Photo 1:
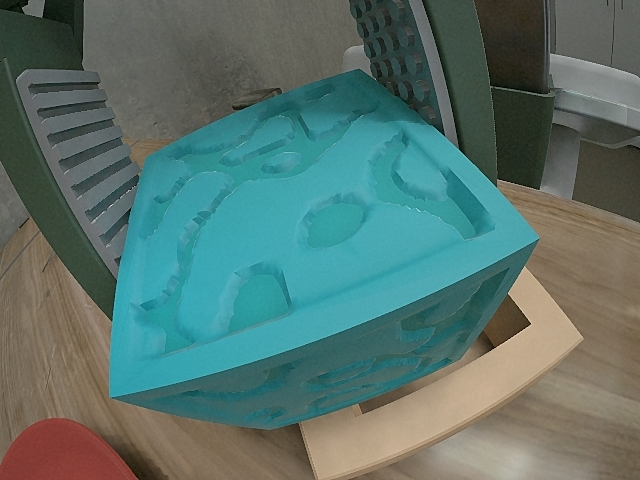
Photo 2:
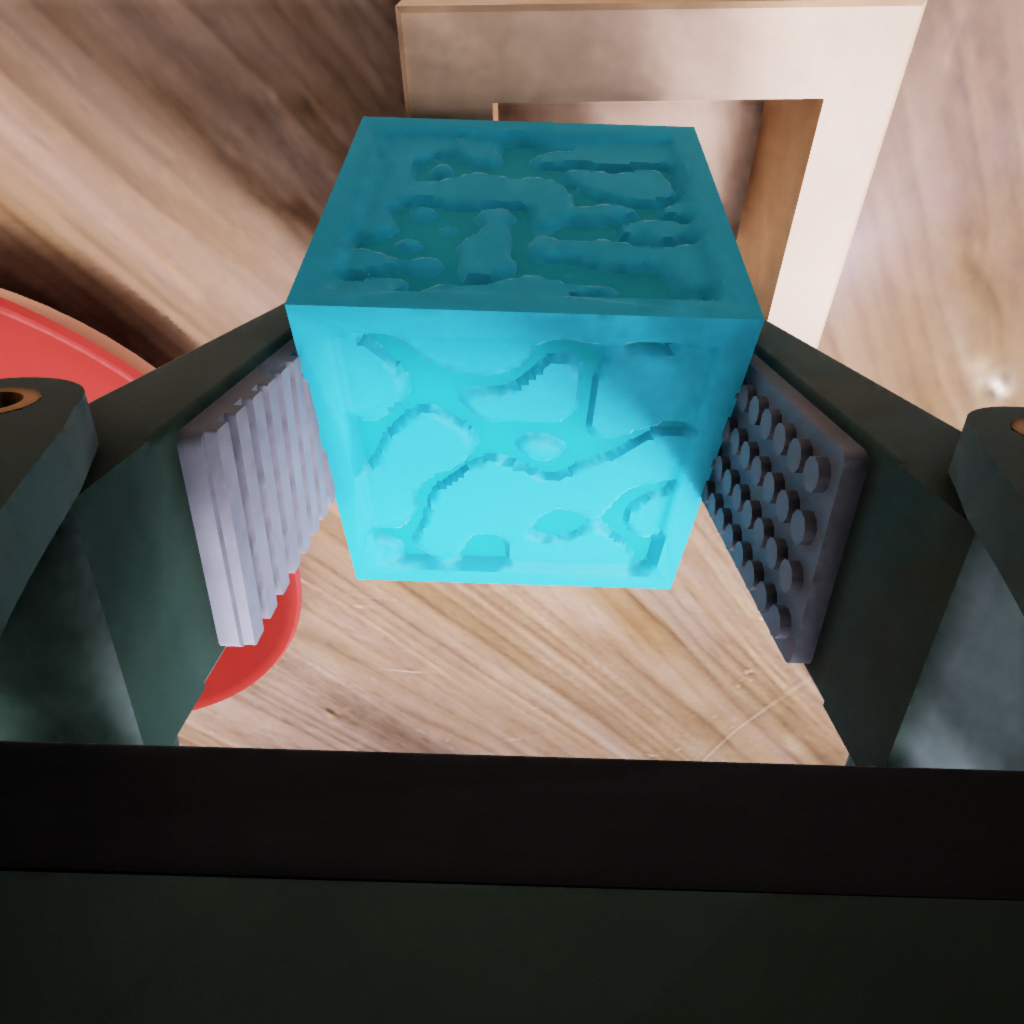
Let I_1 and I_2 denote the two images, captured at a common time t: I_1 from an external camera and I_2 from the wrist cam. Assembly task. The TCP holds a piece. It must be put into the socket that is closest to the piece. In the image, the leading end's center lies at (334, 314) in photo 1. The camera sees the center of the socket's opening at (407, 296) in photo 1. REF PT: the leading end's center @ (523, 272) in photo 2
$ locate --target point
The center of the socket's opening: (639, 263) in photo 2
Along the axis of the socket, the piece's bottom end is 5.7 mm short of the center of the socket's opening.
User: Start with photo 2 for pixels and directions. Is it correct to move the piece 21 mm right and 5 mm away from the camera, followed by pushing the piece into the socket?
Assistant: No. Swing the piece's back end 2° right and 7° towards the camera, pivoting on its leading end. Turn it 2° counterclockwise, as seen from its back end. Then make that move, and push it straight in.

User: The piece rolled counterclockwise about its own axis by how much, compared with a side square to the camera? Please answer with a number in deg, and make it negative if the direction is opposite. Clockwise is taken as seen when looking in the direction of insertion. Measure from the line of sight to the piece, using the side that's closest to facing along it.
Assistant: -1
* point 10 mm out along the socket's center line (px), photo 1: (406, 275)
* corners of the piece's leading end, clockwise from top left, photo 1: (239, 273), (382, 217), (460, 359), (270, 429)
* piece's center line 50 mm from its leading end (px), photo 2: (518, 476)
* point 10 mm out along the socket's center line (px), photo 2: (646, 286)
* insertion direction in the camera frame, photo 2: [0.01, -0.67, 0.74]
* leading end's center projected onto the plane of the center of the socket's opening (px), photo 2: (523, 259)
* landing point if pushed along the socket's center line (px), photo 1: (338, 323)
